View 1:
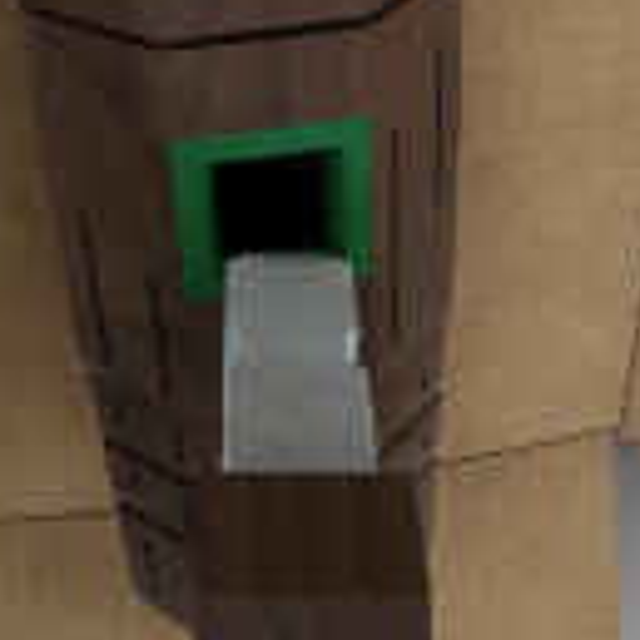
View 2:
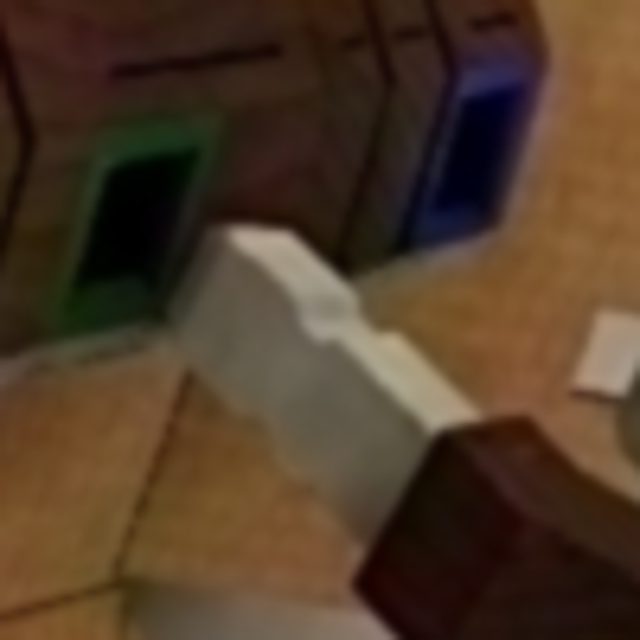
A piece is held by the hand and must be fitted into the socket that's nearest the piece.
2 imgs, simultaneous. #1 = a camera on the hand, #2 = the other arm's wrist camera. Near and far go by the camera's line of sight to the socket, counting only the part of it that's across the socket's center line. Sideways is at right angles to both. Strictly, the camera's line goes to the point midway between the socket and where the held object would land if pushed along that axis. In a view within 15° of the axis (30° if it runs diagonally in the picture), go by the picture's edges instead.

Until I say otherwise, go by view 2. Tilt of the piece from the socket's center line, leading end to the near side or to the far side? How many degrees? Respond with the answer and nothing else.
Near side, 3 degrees
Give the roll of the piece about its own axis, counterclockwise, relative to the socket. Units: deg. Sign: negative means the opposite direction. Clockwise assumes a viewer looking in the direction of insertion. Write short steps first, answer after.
Across its leading end, its midline runs from (185, 314) to (232, 219)
Matched to the socket, that would run from (188, 314) to (229, 220)
So it's rolled about 6° clockwise
So: -6
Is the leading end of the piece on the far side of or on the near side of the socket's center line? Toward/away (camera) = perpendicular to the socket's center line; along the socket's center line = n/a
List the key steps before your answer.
View 2: leading end at (208, 267), socket at (133, 229)
View 1: leading end at (284, 286), socket at (275, 213)
Let g be the gap along the axis, d the offset away from view 2's camera, and s the offset downward in view 2
s ≈ -1.2 mm
In view 2 it looks 8.5 mm out along the axis: 0.85 g + 0.53 d = 8.5
In view 1 it looks -1.3 mm across the axis (right is positive): -0.56 d - 0.83 s = -1.3
Solving: g = 7.4 mm, d = 4.1 mm
So: Far side
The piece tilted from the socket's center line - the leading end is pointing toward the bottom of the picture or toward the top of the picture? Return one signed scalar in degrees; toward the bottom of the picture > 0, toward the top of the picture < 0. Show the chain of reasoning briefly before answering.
Leading end at (208, 267)
30 mm back along its center line: (411, 469)
If it were straight, that would be at (428, 429)
The difference has a component of 42.2 px toward the bottom of the picture
At about 11.99 px/mm, that's 42.2 / 11.99 = 3.5 mm
Its rear end leans asin(3.5 / 30) = 7° that way, so its leading end points toward the top of the picture
So: -7
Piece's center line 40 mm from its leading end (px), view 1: (301, 603)
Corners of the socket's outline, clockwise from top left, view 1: (204, 166), (339, 148), (341, 256), (215, 274)
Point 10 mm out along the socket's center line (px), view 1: (291, 268)
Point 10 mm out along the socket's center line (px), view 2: (203, 279)
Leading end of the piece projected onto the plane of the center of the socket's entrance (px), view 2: (156, 230)
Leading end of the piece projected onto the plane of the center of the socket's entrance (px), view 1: (272, 245)
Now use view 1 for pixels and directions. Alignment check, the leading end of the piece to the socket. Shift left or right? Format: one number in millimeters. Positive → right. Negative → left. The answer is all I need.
1.2
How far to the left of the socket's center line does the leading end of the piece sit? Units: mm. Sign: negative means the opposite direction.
1.2
